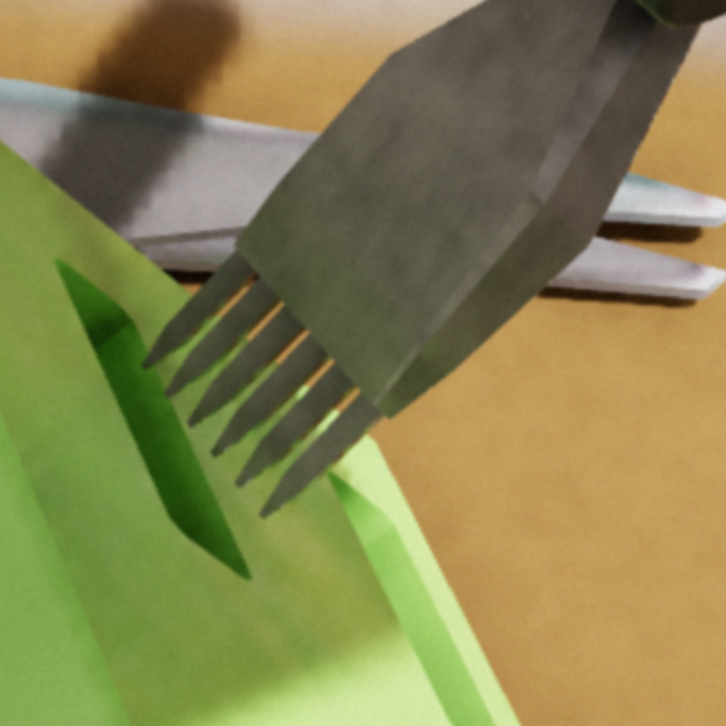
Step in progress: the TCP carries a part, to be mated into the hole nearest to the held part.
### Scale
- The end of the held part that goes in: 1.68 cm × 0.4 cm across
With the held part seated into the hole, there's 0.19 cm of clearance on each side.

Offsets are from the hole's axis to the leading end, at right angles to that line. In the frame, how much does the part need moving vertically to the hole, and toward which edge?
2.6 mm, toward the top edge
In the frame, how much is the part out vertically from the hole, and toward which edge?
2.6 mm, toward the bottom edge
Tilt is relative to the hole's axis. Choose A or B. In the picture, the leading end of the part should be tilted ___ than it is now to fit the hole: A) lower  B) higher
B
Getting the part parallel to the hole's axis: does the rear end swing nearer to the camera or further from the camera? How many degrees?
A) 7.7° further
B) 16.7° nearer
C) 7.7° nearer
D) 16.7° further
C
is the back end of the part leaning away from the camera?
yes
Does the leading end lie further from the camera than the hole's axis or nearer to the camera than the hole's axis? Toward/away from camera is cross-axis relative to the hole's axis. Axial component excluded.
Nearer
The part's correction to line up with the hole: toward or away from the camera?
Away
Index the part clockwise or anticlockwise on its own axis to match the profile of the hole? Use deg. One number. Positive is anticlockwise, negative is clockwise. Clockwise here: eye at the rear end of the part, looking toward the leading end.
6.2
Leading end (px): (200, 440)
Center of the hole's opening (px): (150, 415)
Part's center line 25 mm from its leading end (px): (543, 91)
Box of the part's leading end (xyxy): [135, 360, 269, 525]
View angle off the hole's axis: 75.4°
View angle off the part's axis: 83.5°
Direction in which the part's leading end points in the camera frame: [-0.69, 0.72, 0.12]
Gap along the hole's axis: 1.5 mm
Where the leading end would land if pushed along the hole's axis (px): (177, 457)
